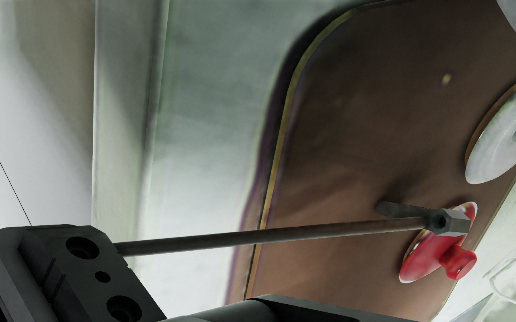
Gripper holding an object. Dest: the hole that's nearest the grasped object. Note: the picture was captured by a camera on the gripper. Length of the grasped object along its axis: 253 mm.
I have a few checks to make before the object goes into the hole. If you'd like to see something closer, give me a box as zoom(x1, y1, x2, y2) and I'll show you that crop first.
zoom(370, 170, 470, 270)
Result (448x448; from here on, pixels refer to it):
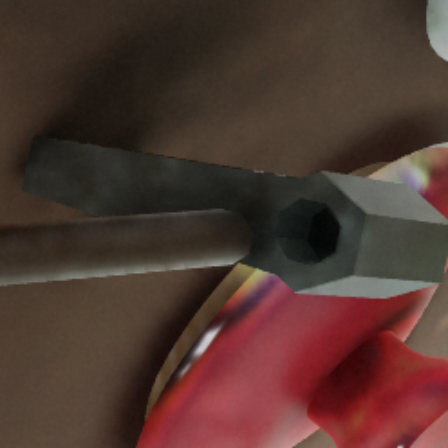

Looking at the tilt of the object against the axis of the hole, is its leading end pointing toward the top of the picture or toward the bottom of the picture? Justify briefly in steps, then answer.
Leading end at (232, 236)
50 mm back along its center line: (41, 253)
If it were straight, that would be at (35, 215)
The difference has a component of 37.3 px toward the bottom of the picture
At about 9.83 px/mm, that's 37.3 / 9.83 = 3.8 mm
Its tail end leans asin(3.8 / 50) = 4° that way, so its leading end points toward the top of the picture
Answer: up

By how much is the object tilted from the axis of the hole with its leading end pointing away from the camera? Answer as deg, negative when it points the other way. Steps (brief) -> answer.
If it were straight, the object would be seen about 23° from end-on
It's seen about 22° from end-on
Its tail end leans 23 - 22 = 1° nearer to the camera, so its leading end points further from the camera
Answer: +1

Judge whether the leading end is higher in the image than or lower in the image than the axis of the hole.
lower

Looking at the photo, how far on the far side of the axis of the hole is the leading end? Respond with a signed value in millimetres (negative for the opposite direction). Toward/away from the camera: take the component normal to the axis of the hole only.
+8.3

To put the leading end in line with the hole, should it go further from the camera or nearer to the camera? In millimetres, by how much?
nearer, 8.3 mm
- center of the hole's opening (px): (307, 231)
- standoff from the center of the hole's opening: 1.3 mm
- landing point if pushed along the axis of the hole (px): (237, 236)
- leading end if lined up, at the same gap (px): (303, 231)
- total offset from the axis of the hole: 8.4 mm
